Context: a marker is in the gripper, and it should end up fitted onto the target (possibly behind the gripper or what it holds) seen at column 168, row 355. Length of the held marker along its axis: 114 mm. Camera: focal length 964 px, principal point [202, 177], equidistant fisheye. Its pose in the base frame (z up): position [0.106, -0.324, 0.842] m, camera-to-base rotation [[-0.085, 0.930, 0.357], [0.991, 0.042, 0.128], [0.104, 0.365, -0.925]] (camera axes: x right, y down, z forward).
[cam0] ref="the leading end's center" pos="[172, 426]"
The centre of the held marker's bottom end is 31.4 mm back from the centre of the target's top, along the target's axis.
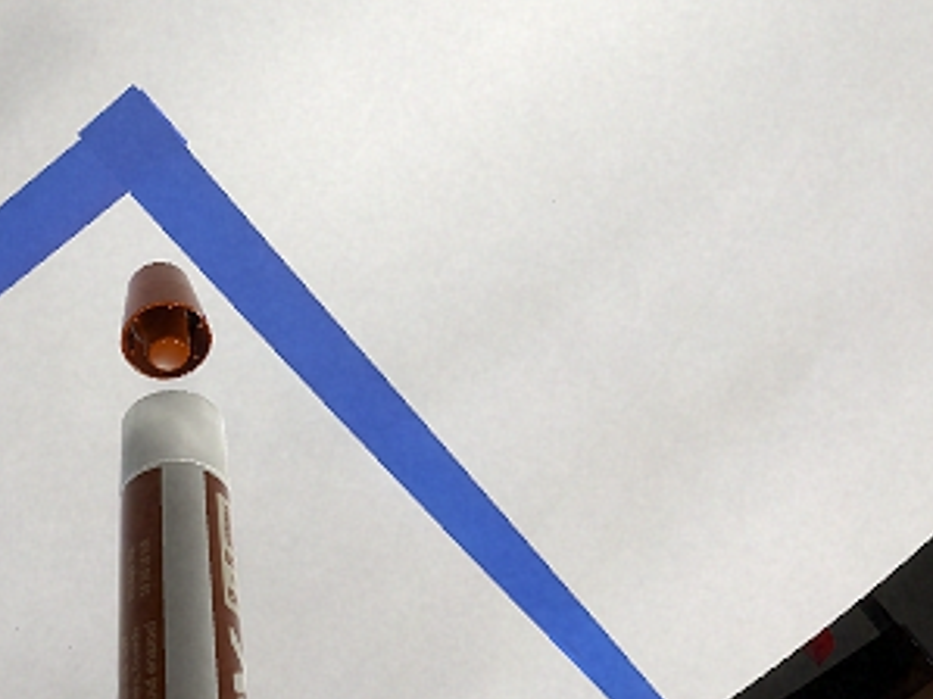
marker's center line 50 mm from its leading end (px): [181, 676]
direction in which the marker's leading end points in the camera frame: [-0.04, -0.50, 0.87]
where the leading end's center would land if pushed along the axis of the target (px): [160, 334]
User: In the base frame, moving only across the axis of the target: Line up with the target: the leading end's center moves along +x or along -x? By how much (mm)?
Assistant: +x, 5 mm
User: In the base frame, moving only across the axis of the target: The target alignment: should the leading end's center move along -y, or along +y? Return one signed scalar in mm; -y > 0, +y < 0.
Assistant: -2
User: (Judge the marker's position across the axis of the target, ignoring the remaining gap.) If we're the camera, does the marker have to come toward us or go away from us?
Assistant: away from us
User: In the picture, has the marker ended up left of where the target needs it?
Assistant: Yes
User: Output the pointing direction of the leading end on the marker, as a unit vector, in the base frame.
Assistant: [-0.15, 0.05, -0.99]
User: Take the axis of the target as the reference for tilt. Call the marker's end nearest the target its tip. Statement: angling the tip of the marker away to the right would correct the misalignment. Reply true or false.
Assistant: false
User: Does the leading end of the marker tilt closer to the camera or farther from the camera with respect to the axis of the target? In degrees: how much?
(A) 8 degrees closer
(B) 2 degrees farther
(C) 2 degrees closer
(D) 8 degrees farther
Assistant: A
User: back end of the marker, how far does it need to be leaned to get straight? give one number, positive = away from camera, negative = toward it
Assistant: -8°
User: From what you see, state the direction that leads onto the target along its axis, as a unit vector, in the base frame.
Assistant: [0.00, 0.00, -1.00]
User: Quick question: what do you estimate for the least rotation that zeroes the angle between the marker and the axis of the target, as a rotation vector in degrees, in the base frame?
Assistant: [-3, -9, 0]
